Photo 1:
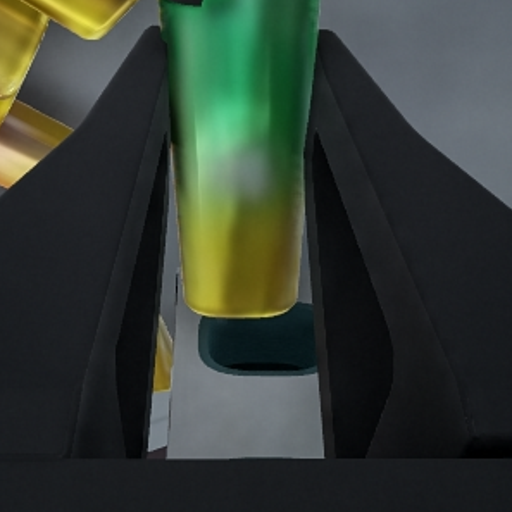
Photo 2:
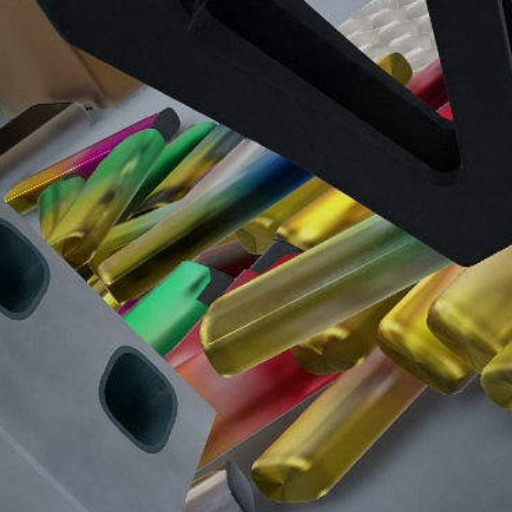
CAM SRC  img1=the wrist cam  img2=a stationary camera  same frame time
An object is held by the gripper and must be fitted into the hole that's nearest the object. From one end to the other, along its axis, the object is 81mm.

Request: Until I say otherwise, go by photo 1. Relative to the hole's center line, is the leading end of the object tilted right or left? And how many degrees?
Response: right, 2 deg

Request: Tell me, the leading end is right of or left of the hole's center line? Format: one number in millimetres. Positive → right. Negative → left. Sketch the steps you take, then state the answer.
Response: Leading end at (240, 298), hole at (268, 338)
Gap along the axis ≈ 14.7 mm
Pushed straight in, it lands at (239, 326)
Its miss has a component of 29.3 px left
Scale that way ≈ 4.99 px/mm
Offset = 29.3 / 4.99 = 5.9 mm
Answer: -5.9

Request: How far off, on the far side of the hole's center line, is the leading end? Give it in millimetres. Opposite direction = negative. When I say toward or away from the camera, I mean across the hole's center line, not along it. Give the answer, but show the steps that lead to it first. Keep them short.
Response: Photo 1: leading end at (240, 298), hole at (268, 338)
Photo 2: leading end at (215, 342), hole at (139, 398)
Let g be the gap along the axis, d the offset away from photo 1's camera, and s the offset to the right in photo 1
s ≈ -5.9 mm
In photo 1 it looks 6.7 mm out along the axis: 0.34 g + 0.94 d + 0.04 s = 6.7
In photo 2 it looks 15.9 mm out along the axis: 0.91 g + 0.06 d - 0.42 s = 15.9
Solving: g = 14.6 mm, d = 2.1 mm
Answer: 2.1

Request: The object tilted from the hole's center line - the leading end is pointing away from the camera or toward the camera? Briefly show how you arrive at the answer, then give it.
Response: Leading end at (240, 298)
50 mm back along its center line: (239, 99)
If it were straight, that would be at (245, 159)
The difference has a component of 63.5 px away from the camera
At about 5.95 px/mm, that's 63.5 / 5.95 = 10.7 mm
Its back end leans asin(10.7 / 50) = 12° that way, so its leading end points toward the camera
Answer: toward
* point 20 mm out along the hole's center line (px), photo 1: (272, 299)
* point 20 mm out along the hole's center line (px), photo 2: (222, 327)
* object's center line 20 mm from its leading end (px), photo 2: (316, 289)
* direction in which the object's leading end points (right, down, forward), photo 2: [-0.85, 0.44, 0.27]
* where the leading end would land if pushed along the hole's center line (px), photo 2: (155, 393)
